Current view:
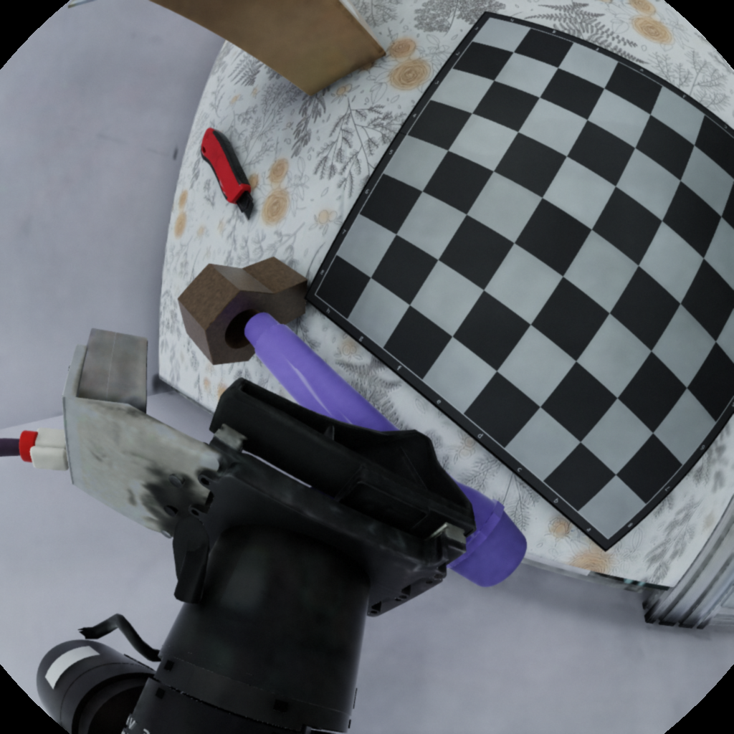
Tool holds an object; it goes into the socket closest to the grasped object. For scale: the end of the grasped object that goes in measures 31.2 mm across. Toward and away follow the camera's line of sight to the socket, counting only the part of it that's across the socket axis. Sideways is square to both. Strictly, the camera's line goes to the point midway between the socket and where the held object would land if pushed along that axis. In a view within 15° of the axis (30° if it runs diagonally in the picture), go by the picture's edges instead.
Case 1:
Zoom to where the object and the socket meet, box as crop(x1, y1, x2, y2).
crop(170, 250, 380, 460)
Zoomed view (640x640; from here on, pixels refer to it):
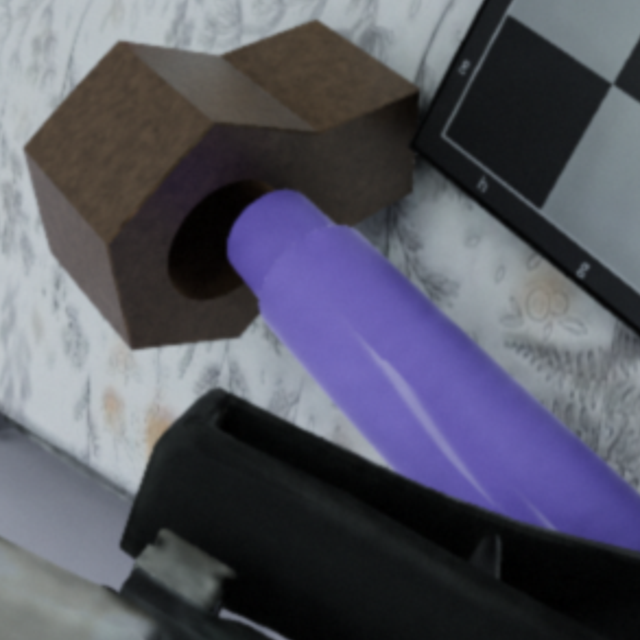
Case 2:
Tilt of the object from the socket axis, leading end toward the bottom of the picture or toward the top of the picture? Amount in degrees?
up, 4°
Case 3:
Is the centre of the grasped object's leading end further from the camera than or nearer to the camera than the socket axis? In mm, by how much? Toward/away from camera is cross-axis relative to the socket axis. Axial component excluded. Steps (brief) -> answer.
Leading end at (267, 229), socket at (226, 241)
Gap along the axis ≈ 7.1 mm
Pushed straight in, it lands at (251, 215)
Its miss has a component of 0.7 px further from the camera
Scale that way ≈ 2.54 px/mm
Offset = 0.7 / 2.54 = 0.3 mm
So: further, 0.3 mm
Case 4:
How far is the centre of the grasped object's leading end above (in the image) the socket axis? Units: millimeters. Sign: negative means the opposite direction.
9.0
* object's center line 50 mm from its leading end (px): (387, 357)
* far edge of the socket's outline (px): (258, 269)
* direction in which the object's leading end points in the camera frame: [-0.70, -0.63, 0.35]
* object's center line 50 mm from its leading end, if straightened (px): (398, 346)
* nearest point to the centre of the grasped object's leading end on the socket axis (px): (242, 256)
